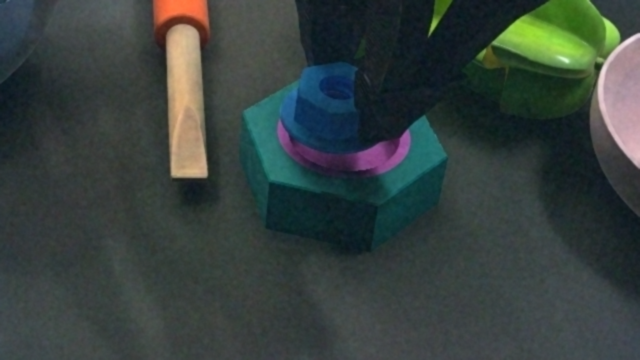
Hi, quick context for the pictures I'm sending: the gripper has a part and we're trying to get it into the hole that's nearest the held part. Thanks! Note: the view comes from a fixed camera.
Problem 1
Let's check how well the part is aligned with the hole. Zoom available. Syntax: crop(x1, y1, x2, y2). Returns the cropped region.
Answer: crop(190, 0, 460, 270)
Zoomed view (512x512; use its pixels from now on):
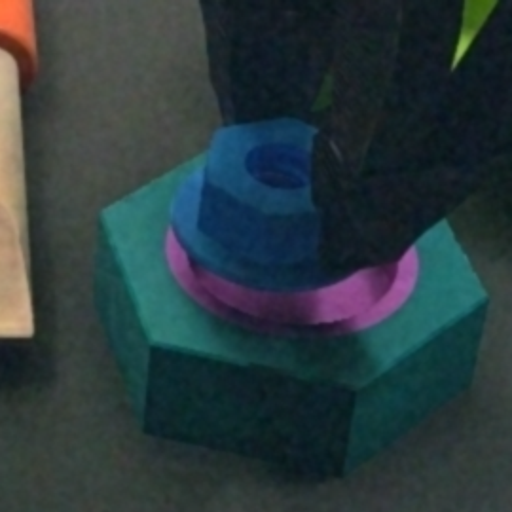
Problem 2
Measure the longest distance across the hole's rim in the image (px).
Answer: 213 px
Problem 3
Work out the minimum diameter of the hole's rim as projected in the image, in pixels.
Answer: 135 px
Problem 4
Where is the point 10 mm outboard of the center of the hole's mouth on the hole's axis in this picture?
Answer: (298, 206)
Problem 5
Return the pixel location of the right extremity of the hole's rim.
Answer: (398, 266)
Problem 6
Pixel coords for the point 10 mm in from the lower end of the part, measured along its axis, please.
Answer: (280, 179)
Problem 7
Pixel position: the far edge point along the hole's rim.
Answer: (300, 187)
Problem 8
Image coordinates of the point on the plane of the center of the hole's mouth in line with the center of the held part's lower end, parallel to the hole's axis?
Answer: (269, 260)
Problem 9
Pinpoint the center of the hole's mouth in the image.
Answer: (292, 252)
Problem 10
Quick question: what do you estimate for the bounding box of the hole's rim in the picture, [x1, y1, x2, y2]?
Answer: [186, 186, 397, 323]
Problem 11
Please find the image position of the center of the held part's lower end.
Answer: (273, 227)
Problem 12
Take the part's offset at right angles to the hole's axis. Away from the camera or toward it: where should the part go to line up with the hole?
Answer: Away from it
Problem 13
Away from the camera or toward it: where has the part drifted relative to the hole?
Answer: Toward it
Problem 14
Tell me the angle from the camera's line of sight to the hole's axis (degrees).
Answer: 50°
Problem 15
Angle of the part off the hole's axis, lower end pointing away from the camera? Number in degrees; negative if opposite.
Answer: -1
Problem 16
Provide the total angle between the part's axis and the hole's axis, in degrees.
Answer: 1°
